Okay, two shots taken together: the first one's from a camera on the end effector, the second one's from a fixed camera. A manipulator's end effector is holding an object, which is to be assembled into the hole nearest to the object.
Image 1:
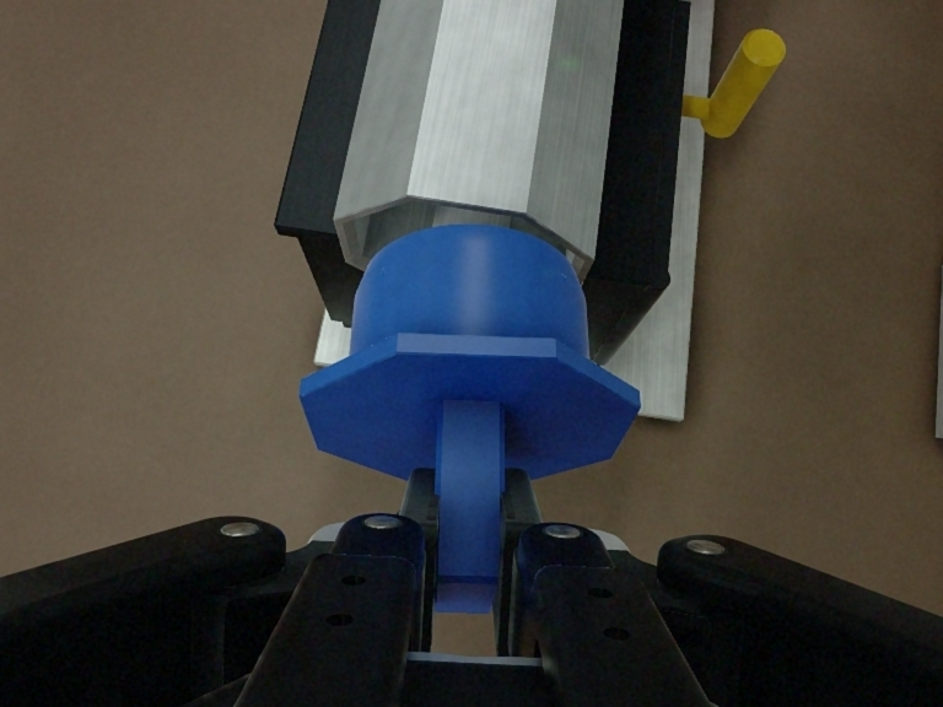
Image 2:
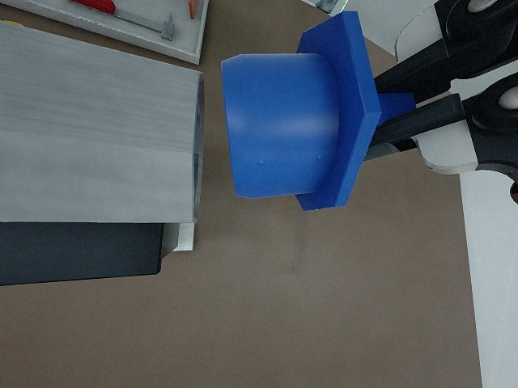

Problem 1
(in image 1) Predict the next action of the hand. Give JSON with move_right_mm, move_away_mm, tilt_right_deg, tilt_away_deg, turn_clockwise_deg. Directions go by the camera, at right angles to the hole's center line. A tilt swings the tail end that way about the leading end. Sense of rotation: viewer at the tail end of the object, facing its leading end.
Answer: {"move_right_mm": -2.9, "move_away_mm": 12.5, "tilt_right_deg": -7, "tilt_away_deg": 12, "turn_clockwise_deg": 0}
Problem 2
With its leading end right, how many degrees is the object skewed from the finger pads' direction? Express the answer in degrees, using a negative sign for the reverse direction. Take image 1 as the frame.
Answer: -2
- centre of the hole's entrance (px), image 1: [461, 261]
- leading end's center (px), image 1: [470, 288]
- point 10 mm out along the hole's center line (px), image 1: [455, 301]
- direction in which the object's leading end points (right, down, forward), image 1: [0.01, -0.88, 0.47]
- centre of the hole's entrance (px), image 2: [200, 154]
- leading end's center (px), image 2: [230, 137]
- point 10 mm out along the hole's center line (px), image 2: [223, 157]
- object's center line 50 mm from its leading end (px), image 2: [351, 129]
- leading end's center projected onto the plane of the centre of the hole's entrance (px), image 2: [199, 132]
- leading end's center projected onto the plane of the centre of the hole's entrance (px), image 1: [478, 241]
